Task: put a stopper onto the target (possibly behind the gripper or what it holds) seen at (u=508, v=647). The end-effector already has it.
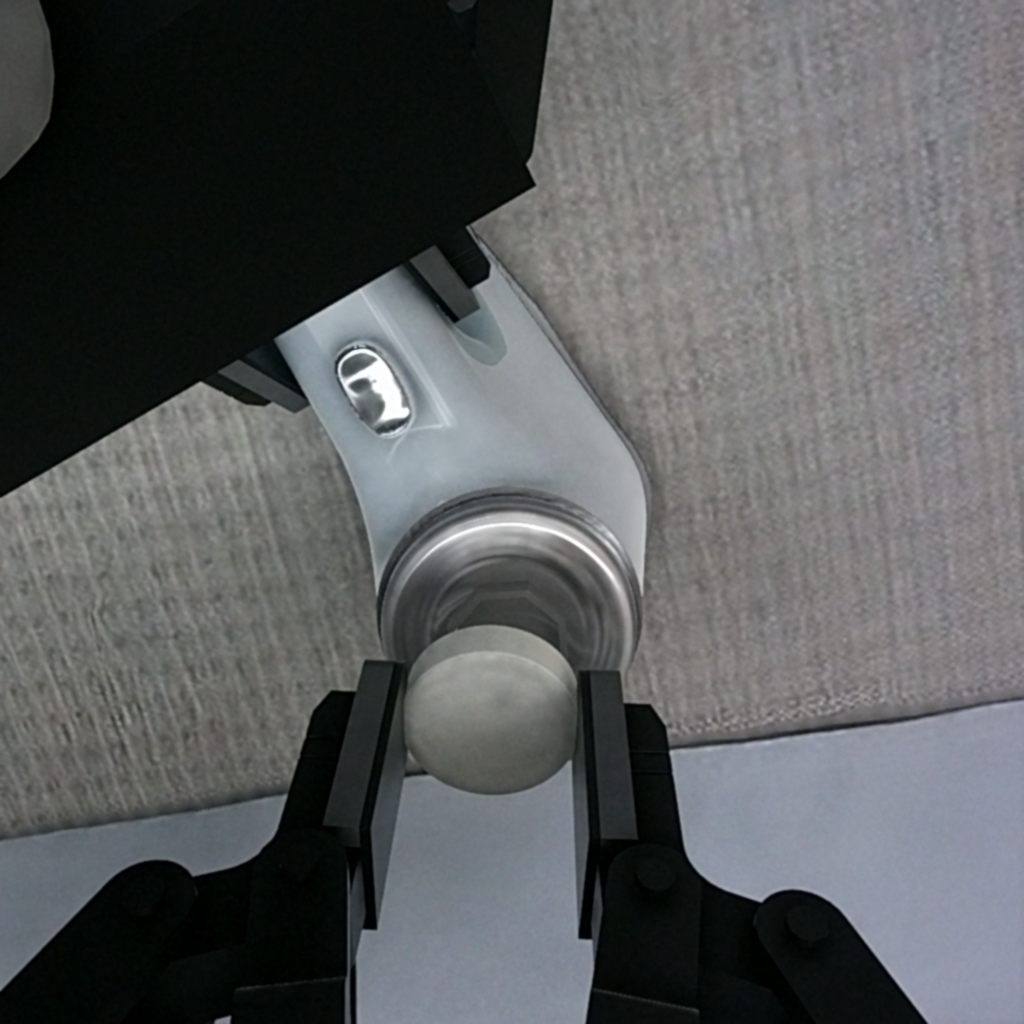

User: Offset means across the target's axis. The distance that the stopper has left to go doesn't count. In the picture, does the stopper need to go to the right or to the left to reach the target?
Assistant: It needs to go to the right.
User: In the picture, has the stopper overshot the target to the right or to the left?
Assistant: It has overshot to the left.
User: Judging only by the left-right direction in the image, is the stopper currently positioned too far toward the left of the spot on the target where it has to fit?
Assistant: Yes
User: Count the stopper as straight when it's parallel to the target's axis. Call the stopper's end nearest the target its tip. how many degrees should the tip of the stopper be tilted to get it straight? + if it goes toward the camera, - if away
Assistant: -11°
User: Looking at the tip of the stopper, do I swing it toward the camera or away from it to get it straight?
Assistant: Away
